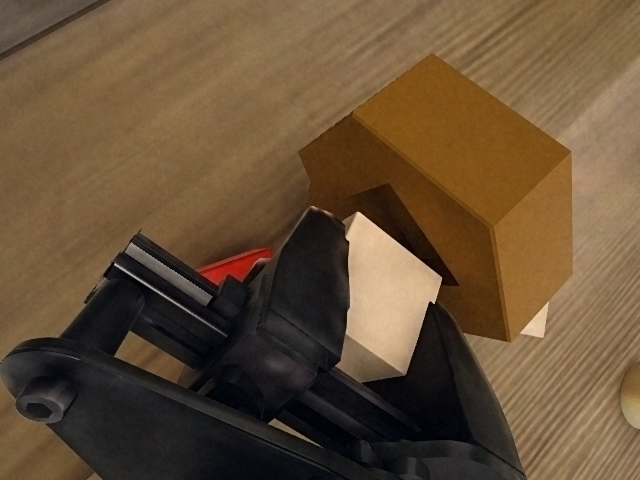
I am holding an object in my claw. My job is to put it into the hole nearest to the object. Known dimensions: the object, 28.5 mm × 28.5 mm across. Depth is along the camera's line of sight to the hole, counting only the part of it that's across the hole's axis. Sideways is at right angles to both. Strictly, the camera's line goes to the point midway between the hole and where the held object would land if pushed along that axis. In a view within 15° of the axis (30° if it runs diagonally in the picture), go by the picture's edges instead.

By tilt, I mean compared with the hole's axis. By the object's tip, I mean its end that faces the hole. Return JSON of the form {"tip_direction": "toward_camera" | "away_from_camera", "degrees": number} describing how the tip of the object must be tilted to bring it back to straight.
{"tip_direction": "toward_camera", "degrees": 15.1}

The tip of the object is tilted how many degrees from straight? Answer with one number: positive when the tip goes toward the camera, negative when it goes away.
-15.1°

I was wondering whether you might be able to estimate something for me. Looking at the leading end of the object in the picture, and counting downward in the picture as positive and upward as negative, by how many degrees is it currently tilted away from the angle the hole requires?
-21.0°

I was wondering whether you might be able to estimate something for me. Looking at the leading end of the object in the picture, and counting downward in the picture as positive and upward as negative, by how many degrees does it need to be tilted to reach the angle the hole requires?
+21.0°

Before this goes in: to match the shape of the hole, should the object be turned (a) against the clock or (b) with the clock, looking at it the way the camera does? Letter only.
b
